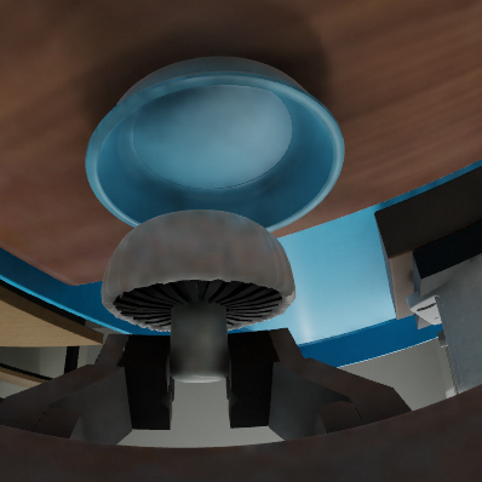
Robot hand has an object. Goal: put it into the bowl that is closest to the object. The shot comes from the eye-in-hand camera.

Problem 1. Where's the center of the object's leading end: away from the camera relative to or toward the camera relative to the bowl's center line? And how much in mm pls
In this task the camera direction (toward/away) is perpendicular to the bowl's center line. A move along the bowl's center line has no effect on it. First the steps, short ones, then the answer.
Leading end at (197, 242), bowl at (216, 181)
Gap along the axis ≈ 16.6 mm
Pushed straight in, it lands at (196, 191)
Its miss has a component of 8.0 px away from the camera
Scale that way ≈ 2.11 px/mm
Offset = 8.0 / 2.11 = 3.8 mm
Answer: away, 3.8 mm
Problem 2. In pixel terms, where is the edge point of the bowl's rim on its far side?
(217, 239)
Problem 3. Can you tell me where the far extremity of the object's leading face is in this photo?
(200, 269)
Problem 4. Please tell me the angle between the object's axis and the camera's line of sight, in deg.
62 degrees
